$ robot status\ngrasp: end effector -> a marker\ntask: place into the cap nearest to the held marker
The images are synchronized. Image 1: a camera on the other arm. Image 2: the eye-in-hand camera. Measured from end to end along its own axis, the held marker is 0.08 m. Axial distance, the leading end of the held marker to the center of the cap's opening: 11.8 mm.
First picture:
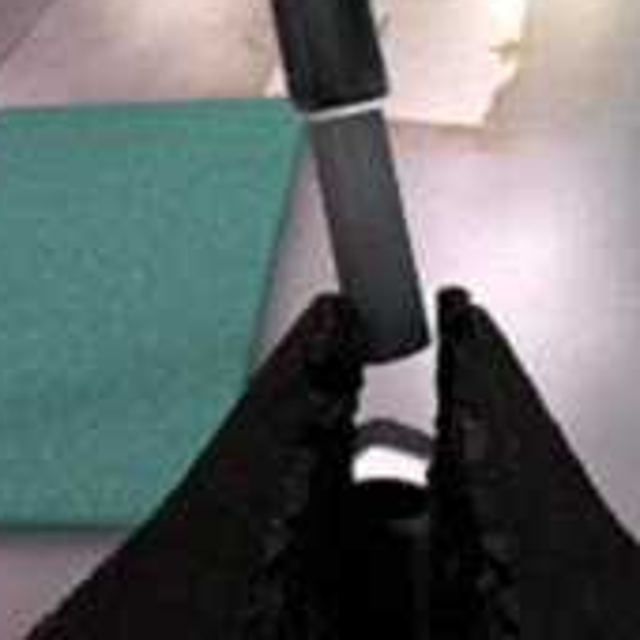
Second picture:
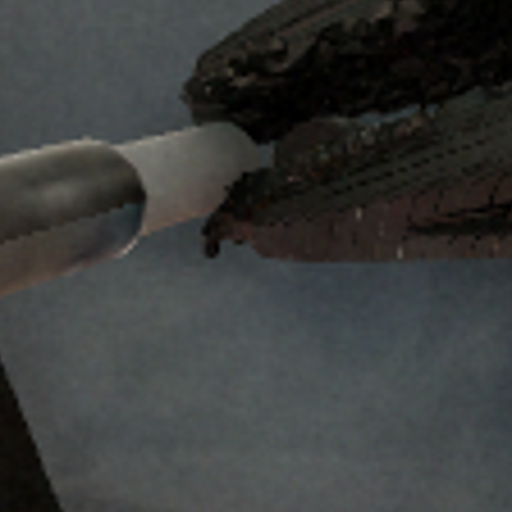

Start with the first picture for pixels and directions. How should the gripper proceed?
Swing the marker's tail end 15° right, pivoting on its leading end. Move the marker 3.6 mm closer to the camera. Then guide it straight in.
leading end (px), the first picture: x=393, y=351
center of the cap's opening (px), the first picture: x=385, y=499
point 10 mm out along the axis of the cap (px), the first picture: x=390, y=382
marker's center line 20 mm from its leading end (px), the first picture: x=351, y=147
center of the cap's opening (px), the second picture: x=314, y=164
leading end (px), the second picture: x=221, y=163
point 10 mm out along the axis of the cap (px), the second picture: x=263, y=152
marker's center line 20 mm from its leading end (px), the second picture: x=119, y=192
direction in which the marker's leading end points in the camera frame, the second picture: [0.62, -0.11, 0.78]
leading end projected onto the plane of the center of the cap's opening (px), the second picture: x=283, y=177
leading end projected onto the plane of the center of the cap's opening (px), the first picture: x=388, y=482
